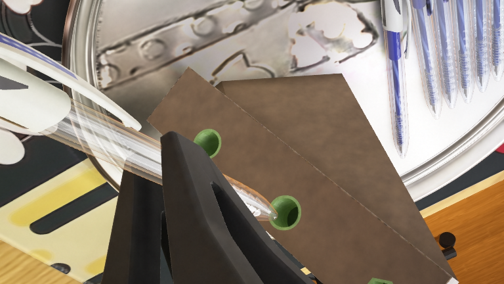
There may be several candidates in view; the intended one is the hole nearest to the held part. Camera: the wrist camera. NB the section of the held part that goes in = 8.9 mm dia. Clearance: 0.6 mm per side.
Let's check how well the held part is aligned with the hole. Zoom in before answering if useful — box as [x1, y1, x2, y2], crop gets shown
[230, 160, 330, 260]
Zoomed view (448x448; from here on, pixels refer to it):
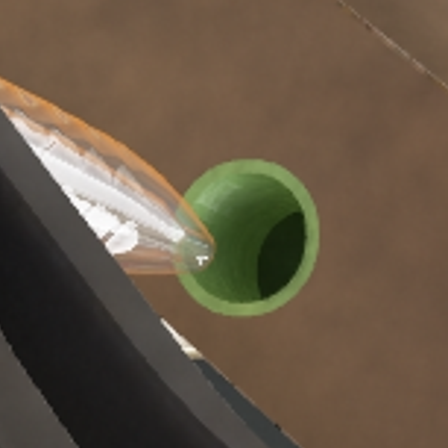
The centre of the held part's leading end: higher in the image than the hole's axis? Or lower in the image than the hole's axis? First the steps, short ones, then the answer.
Leading end at (194, 249), hole at (244, 237)
Gap along the axis ≈ 6.8 mm
Pushed straight in, it lands at (225, 263)
Its miss has a component of 31.1 px down in the image
Scale that way ≈ 13.08 px/mm
Offset = 31.1 / 13.08 = 2.4 mm
Final answer: lower
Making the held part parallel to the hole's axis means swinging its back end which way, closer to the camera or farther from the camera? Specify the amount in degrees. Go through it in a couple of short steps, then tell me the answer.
If it were straight, the held part would be seen about 22° from end-on
It's seen about 27° from end-on
Its back end leans 27 - 22 = 5° farther from the camera, so its leading end points closer to the camera
Final answer: closer, 5°
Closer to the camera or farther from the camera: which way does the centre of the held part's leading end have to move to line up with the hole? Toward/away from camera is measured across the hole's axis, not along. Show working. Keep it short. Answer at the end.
Leading end at (194, 249), hole at (244, 237)
Gap along the axis ≈ 6.8 mm
Pushed straight in, it lands at (225, 263)
Its miss has a component of 7.6 px farther from the camera
Scale that way ≈ 12.11 px/mm
Offset = 7.6 / 12.11 = 0.6 mm
Final answer: closer
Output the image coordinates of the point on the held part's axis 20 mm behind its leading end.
(72, 193)
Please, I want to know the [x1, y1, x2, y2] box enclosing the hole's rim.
[183, 172, 306, 303]
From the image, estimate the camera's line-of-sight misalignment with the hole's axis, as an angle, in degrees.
22°
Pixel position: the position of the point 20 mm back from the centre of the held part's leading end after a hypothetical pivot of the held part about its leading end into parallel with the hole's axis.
(89, 205)
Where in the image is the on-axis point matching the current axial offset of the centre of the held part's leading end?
(213, 223)
